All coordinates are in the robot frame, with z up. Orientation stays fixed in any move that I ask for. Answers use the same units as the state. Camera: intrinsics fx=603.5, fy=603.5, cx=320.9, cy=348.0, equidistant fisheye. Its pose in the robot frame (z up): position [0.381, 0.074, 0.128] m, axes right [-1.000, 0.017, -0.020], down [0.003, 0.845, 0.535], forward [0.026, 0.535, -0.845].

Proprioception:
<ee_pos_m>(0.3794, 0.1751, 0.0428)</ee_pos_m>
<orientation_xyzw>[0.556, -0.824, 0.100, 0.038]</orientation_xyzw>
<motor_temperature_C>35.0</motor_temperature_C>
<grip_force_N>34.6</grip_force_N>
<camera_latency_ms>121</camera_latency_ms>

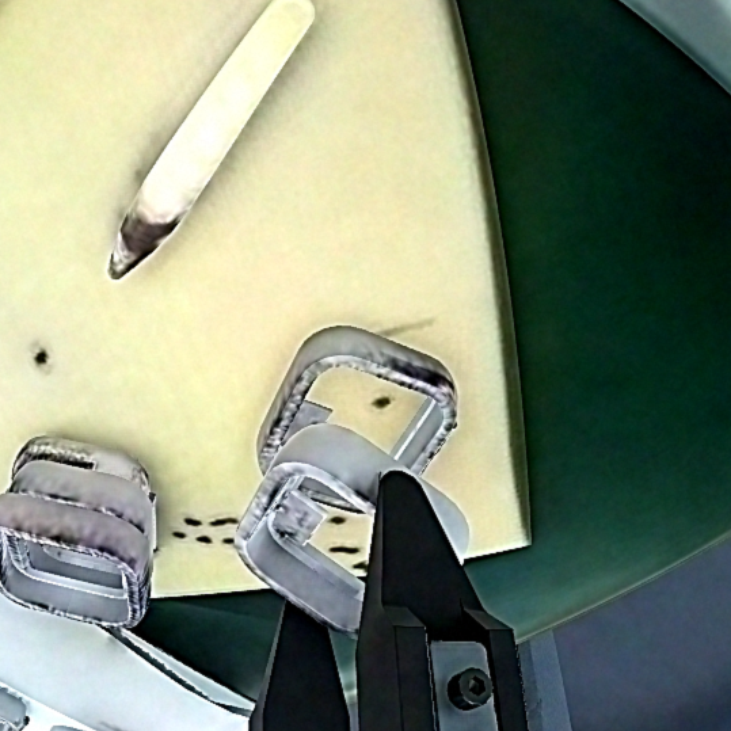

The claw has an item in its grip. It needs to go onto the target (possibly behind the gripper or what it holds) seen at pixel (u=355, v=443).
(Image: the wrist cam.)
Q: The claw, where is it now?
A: (0.3794, 0.1751, 0.0428)

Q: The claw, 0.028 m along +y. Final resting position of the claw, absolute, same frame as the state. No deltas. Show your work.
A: Now at (0.3794, 0.1751, 0.0428)
Move by (0.0000, 0.0280, 0.0000)
x: 0.3794 + 0.0000 = 0.3794
y: 0.1751 + 0.0280 = 0.2031
z: 0.0428 + 0.0000 = 0.0428
So: (0.3794, 0.2031, 0.0428)

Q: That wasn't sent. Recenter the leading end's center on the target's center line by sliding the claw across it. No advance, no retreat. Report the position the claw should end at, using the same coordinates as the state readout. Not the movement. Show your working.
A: Now at (0.3794, 0.1751, 0.0428)
Move by (-0.0009, -0.0020, 0.0000)
x: 0.3794 - 0.0009 = 0.3785
y: 0.1751 - 0.0020 = 0.1731
z: 0.0428 + 0.0000 = 0.0428
So: (0.3785, 0.1731, 0.0428)
